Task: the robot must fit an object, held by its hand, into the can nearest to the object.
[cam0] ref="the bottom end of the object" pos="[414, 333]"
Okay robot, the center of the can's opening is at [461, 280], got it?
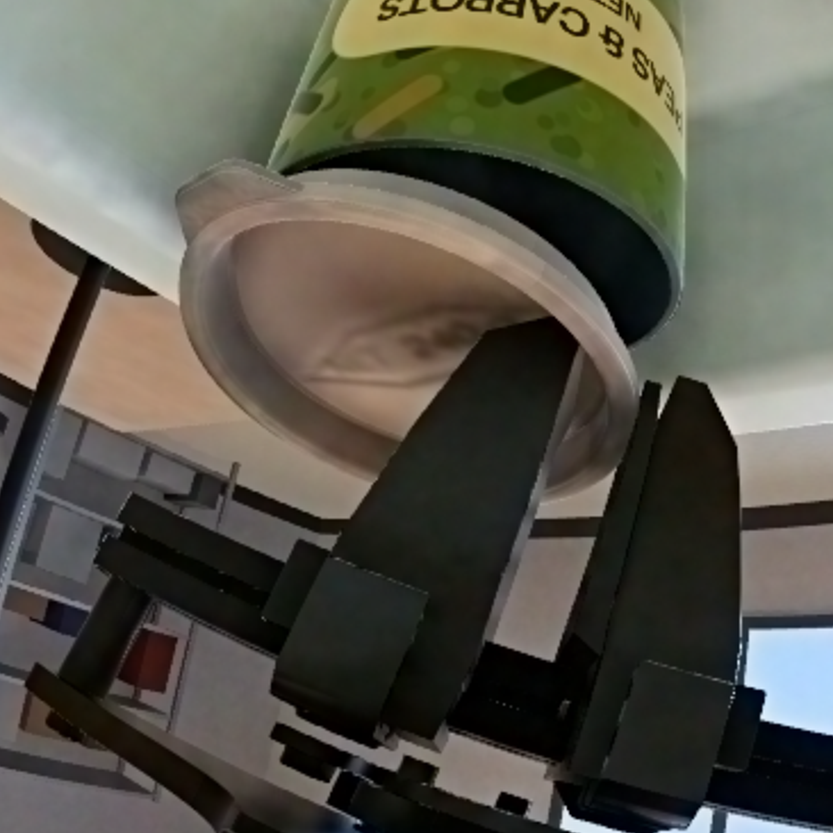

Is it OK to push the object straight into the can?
Not yet. Swing the object's back end 7 deg right and 11 deg to the far side, pivoting on its leading end. Shift the object 0.0050 m right. Then slide it straight in.
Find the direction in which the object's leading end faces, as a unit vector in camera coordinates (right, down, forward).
[0.26, -0.71, 0.65]
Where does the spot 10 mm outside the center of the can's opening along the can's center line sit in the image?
[449, 342]
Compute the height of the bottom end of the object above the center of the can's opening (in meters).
0.0095
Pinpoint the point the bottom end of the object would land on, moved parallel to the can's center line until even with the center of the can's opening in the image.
[427, 274]
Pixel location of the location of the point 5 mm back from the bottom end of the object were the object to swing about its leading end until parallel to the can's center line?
[407, 365]
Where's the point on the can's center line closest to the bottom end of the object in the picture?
[449, 339]
